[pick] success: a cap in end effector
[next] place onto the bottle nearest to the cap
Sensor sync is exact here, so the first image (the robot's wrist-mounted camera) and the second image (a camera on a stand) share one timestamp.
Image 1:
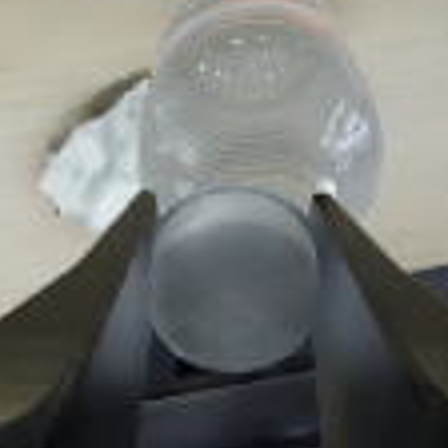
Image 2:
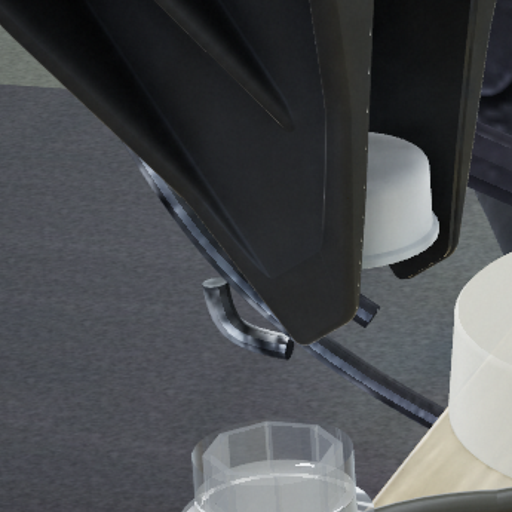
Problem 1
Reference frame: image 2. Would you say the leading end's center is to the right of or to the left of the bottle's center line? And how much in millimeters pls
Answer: Right, 13 mm
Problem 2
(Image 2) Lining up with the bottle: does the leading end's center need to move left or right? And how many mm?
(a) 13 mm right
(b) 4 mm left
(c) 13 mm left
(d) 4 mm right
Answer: c
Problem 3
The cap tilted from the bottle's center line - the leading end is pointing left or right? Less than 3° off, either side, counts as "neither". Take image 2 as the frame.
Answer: neither
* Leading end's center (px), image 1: [233, 265]
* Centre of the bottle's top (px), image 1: [268, 233]
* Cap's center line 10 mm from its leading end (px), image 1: [233, 294]
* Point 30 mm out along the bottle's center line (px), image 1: [275, 308]
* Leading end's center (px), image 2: [344, 234]
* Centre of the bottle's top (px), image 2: [272, 449]
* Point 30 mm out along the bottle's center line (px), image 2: [260, 270]
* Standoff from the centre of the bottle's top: 35 mm
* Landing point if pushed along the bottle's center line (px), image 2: [357, 443]
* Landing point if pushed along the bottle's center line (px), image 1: [232, 183]
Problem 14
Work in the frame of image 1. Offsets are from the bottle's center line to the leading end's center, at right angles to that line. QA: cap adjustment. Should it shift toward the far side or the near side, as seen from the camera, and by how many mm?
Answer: Far side, 11 mm
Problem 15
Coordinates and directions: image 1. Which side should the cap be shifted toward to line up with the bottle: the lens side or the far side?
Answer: the far side
